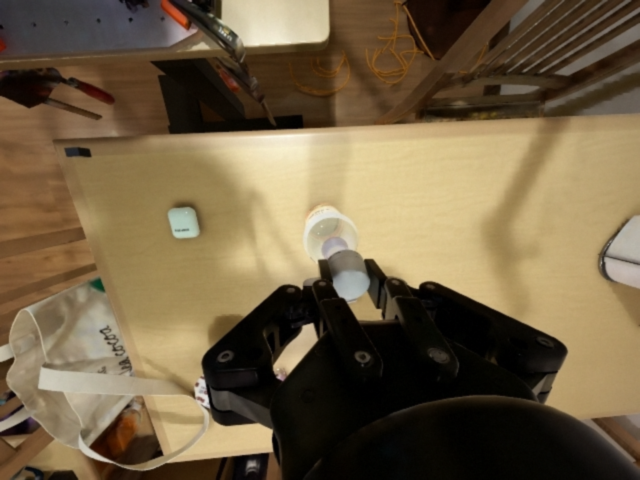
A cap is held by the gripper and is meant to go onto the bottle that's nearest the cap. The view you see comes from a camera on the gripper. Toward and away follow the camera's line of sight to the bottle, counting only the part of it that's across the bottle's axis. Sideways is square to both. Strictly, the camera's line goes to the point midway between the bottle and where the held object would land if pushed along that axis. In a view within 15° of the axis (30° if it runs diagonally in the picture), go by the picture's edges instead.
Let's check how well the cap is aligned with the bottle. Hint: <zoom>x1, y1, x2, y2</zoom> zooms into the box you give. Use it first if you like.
<zoom>300, 220, 400, 320</zoom>
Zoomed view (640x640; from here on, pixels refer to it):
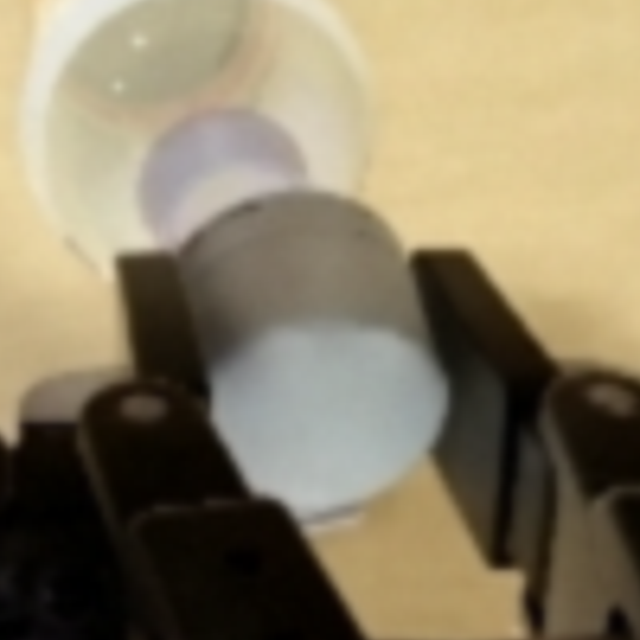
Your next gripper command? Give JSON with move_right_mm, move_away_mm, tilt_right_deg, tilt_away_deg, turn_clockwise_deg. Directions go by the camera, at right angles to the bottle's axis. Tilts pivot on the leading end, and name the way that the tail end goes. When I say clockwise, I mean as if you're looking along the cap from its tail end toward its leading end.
{"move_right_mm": -2.2, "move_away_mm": 0.6, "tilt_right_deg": 6, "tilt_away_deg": -14, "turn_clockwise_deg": 0}
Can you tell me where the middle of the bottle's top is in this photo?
[245, 240]
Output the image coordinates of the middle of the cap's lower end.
[284, 289]
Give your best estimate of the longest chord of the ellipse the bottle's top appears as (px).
172
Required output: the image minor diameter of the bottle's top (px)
161
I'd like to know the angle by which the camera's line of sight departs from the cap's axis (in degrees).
39
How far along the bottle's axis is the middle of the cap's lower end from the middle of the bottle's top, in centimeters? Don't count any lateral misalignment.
Hard to tell at this size: probably 1.6 to 3.7 cm. A closer look would help.
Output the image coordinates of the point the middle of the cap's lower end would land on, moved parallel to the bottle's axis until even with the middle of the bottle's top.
[257, 231]
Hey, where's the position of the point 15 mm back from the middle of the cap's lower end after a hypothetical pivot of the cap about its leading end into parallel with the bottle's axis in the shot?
[305, 337]
